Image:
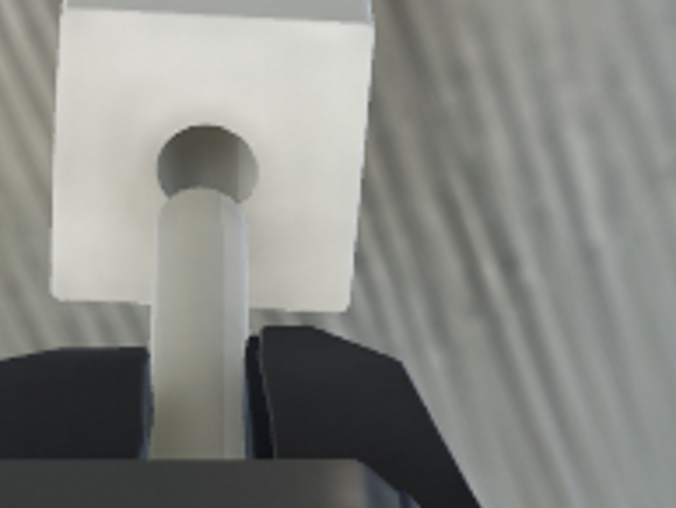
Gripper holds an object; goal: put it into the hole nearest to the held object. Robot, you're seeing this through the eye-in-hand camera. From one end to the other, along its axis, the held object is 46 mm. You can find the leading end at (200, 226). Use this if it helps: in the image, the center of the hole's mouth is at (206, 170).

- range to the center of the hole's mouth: 23.0 cm
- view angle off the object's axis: 28°
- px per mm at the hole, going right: 10.6
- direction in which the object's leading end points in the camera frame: [0.05, -0.49, 0.87]
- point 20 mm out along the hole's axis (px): (209, 271)
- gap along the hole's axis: 2 mm
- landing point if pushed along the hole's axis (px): (199, 216)
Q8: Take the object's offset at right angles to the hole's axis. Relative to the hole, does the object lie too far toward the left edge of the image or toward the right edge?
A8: It lies too far toward the left edge.
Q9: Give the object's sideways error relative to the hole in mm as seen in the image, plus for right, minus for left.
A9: -1 mm
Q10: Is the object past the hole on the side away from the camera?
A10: Yes
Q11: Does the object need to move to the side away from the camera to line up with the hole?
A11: No
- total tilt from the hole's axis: 1°
